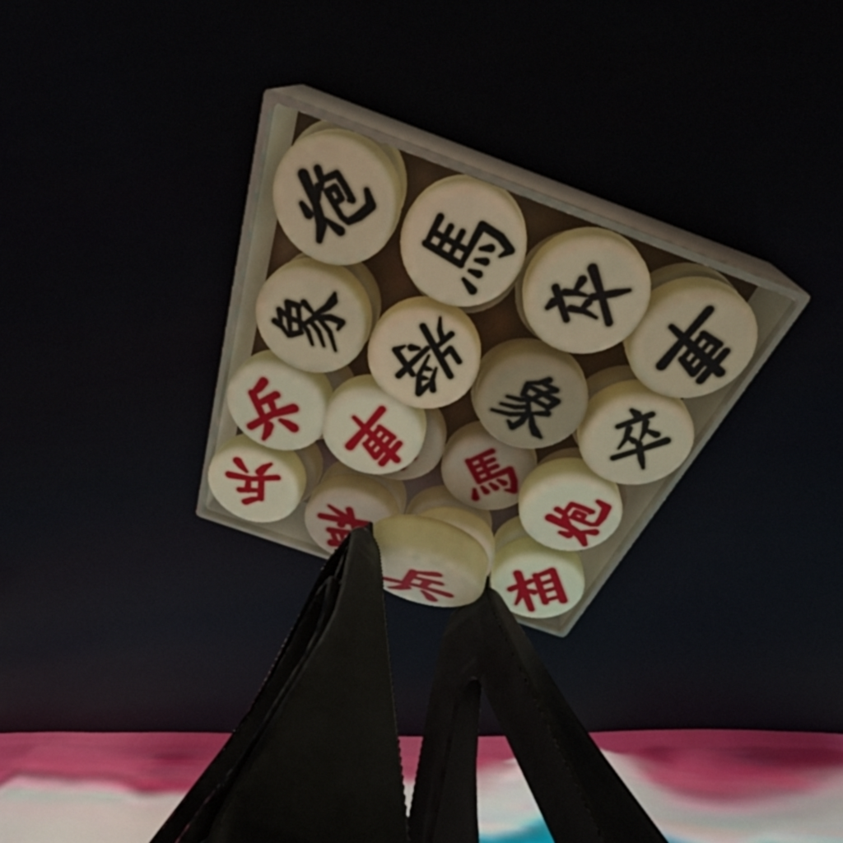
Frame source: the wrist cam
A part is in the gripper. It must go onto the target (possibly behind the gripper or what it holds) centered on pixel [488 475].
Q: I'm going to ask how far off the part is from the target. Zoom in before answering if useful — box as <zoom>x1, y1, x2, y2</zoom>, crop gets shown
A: <zoom>260, 260, 650, 650</zoom>
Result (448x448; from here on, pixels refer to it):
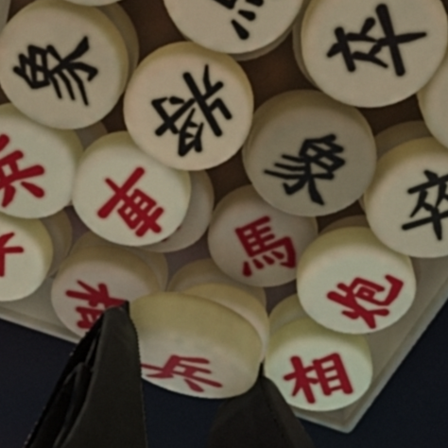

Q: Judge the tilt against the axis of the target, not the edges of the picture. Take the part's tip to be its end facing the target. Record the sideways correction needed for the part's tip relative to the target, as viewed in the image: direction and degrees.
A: Left, 6.7°

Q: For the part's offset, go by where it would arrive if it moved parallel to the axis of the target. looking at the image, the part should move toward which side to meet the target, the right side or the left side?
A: the right side

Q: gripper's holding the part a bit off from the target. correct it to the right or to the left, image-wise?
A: to the right

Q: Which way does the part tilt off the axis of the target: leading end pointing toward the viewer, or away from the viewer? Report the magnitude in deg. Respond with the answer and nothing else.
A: 21.2° toward

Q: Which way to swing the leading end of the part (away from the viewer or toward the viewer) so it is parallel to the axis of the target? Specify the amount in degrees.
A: 21.2° away

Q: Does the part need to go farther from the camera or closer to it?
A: Farther from the camera, by 8.2 mm.

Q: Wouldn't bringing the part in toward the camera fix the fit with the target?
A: No

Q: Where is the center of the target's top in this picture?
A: (262, 247)

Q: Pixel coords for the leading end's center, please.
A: (194, 324)

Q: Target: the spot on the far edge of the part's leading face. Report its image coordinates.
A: (196, 354)

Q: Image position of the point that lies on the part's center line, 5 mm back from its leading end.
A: (188, 349)

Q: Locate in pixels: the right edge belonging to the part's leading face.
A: (263, 341)

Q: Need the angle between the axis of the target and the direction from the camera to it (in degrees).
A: 36.3

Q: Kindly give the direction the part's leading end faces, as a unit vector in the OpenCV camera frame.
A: [0.25, -0.77, 0.59]

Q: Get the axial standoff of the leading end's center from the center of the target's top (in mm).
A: 38.1

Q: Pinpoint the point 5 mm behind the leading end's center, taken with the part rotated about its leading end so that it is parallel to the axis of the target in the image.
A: (191, 343)

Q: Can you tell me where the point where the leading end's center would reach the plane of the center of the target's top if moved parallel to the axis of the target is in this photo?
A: (213, 213)

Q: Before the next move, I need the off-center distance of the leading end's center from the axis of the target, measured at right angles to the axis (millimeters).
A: 14.8

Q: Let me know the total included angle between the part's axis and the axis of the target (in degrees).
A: 22.2
